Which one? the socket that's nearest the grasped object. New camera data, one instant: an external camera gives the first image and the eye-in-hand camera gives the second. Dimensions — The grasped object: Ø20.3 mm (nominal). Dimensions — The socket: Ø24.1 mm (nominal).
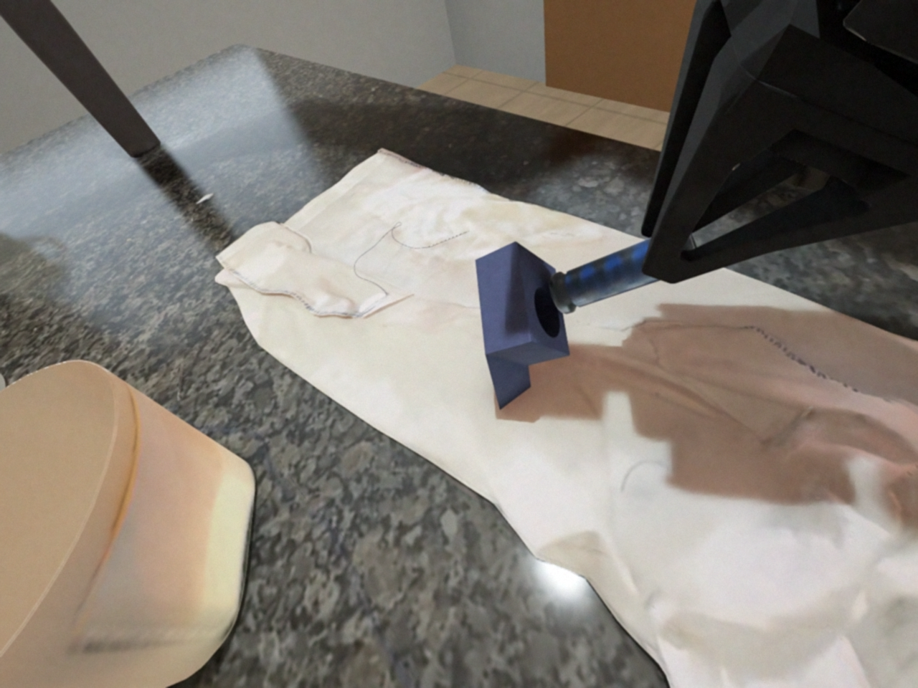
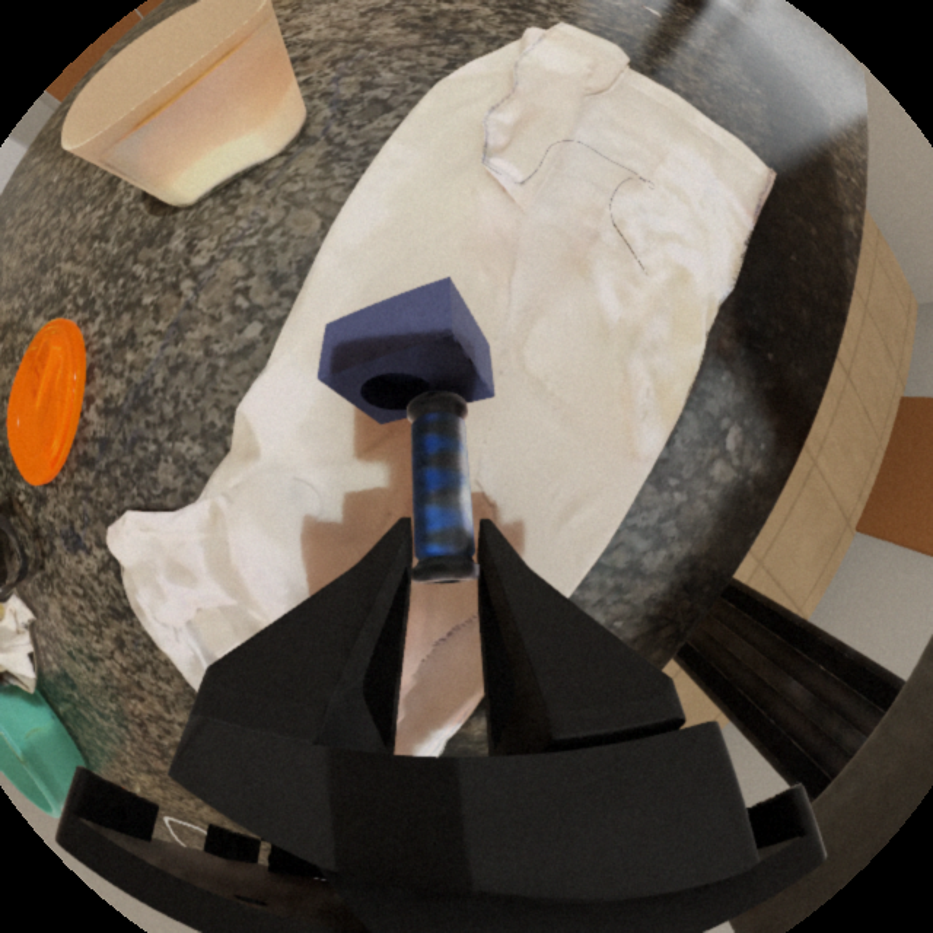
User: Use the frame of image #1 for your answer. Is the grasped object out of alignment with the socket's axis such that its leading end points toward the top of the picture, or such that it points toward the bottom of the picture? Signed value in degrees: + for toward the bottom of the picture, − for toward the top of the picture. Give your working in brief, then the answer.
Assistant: Leading end at (558, 294)
50 mm back along its center line: (671, 253)
If it were straight, that would be at (672, 255)
The difference has a component of 2.6 px toward the top of the picture
At about 2.48 px/mm, that's 2.6 / 2.48 = 1.0 mm
Its back end leans asin(1.0 / 50) = 1° that way, so its leading end points toward the bottom of the picture
So: 1
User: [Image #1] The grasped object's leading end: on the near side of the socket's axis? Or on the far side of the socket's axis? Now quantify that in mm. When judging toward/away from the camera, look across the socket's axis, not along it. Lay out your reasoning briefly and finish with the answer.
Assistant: Image #1: leading end at (558, 294), socket at (547, 312)
Image #2: leading end at (437, 405), socket at (396, 393)
Let g be the gap along the axis, d the offset away from image #1's camera, and s the offset downward in image #1
s ≈ -6.1 mm
In image #1 it looks 7.5 mm out along the axis: 0.92 g + 0.39 d + 0.01 s = 7.5
In image #2 it looks 13.9 mm across the axis (right is positive): 0.8 d - 0.6 s = 13.9
Solving: g = 2.8 mm, d = 12.8 mm
So: 12.8 mm to the far side
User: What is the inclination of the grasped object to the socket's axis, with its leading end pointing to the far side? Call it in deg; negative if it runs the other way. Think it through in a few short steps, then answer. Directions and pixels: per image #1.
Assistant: If it were straight, the grasped object would be seen about 69° from end-on
It's seen about 69° from end-on
Its back end leans 69 - 69 = 0°
So: 0
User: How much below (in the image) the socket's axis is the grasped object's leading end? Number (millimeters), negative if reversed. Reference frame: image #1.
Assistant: -6.1
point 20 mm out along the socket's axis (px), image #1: (589, 298)
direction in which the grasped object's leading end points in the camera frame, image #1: [-0.76, 0.26, 0.59]
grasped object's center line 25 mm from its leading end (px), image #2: (440, 474)
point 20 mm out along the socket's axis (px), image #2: (395, 448)
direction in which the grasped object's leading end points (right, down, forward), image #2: [-0.07, -0.93, 0.35]
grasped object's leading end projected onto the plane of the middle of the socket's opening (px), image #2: (437, 398)
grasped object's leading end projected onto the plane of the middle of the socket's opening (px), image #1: (553, 296)
